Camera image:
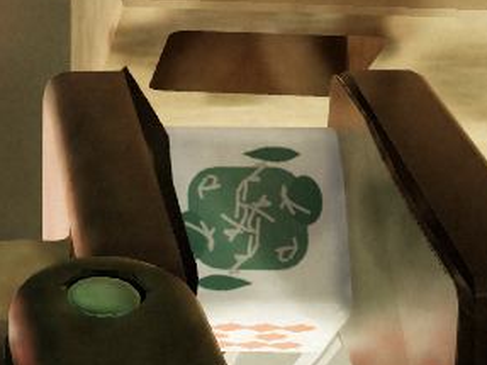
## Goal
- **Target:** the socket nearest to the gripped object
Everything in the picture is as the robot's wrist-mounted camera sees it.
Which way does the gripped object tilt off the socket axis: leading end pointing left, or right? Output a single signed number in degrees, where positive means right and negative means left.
-1

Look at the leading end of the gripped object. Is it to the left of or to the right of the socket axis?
Left

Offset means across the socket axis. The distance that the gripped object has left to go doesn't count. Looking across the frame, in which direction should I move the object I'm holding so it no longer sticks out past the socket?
To the right.

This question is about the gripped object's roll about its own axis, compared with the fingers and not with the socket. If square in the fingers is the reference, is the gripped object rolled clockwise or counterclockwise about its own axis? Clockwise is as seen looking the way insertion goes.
Counterclockwise

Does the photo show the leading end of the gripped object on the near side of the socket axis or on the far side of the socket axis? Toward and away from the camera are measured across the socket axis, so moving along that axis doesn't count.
Far side

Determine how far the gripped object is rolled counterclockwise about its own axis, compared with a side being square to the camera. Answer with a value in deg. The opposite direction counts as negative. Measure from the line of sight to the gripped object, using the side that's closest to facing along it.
-7

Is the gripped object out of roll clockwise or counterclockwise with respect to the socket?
Counterclockwise

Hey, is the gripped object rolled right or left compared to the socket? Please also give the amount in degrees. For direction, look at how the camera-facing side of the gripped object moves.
2 degrees left

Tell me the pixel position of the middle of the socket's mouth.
(263, 65)

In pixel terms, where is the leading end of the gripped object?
(231, 149)

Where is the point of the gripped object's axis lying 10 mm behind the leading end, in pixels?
(237, 265)

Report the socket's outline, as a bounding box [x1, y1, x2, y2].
[146, 29, 391, 97]

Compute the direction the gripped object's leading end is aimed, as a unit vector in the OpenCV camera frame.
[0.03, -0.93, 0.37]

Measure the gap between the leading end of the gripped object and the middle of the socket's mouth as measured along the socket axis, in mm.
6.6

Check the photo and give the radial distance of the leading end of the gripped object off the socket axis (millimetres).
3.8
